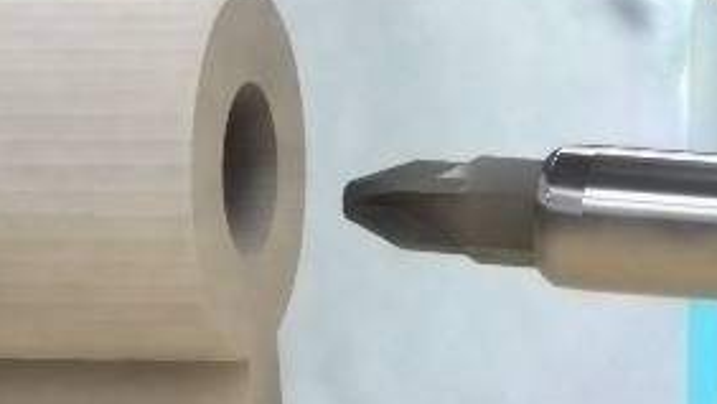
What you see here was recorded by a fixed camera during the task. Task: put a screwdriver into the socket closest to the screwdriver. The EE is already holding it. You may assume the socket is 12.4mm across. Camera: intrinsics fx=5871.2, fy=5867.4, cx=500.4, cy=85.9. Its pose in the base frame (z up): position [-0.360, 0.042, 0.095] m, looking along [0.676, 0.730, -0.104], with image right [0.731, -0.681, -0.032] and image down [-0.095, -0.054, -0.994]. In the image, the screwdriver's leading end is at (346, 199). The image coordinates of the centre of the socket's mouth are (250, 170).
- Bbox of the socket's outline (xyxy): [222, 81, 277, 260]
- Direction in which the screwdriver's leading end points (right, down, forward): [-0.97, -0.07, 0.24]
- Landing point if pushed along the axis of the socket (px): (250, 199)
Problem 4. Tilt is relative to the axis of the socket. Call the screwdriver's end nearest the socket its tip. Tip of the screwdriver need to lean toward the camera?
No
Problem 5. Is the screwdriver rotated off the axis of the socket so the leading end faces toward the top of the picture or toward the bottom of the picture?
Up
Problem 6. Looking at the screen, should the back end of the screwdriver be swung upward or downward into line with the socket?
upward
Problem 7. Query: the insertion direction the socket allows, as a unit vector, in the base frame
[-0.52, 0.85, 0.00]
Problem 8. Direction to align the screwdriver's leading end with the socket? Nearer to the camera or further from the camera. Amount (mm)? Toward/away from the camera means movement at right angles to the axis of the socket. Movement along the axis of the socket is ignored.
0 mm
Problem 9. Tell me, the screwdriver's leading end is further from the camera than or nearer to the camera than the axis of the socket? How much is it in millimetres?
0 mm
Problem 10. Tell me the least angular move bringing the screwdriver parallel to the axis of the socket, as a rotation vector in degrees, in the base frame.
[-4, -2, -1]
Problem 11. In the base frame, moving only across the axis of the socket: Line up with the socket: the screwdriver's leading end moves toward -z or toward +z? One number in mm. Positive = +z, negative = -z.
2
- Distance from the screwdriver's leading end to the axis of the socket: 2 mm
